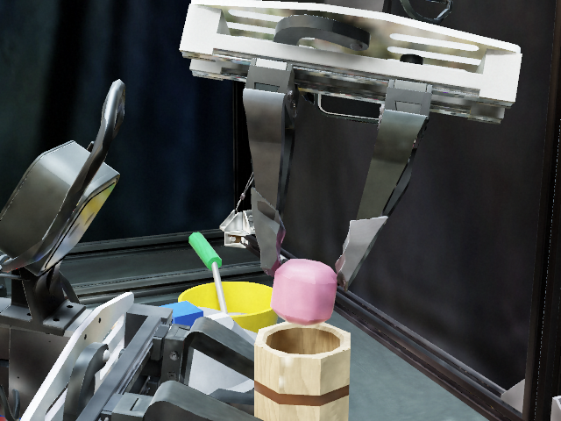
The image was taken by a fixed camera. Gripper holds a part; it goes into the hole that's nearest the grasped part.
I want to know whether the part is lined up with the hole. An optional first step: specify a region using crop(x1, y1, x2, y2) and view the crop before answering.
crop(230, 220, 410, 400)
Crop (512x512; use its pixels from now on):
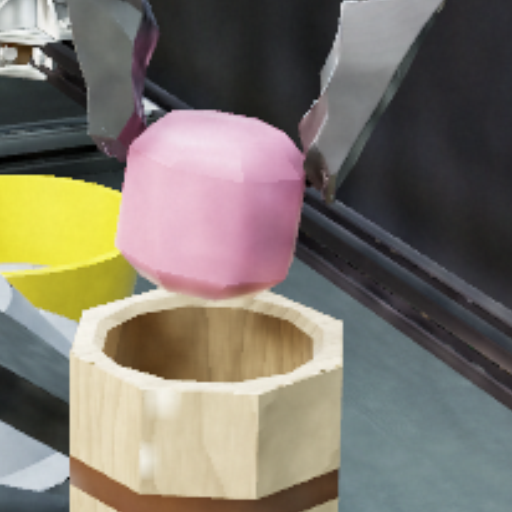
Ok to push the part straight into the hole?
No. Swing the part's top 8° left and 3° towards the camera, pivoting on its lower end. Move the part 2.5 mm towards the camera. Then slide it straight in.
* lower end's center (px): [200, 279]
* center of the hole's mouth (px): [209, 336]
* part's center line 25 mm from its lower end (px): [224, 126]
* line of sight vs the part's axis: 72°
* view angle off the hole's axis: 68°
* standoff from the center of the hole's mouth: 8.5 mm
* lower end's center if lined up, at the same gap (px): [210, 285]
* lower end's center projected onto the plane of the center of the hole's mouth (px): [199, 330]
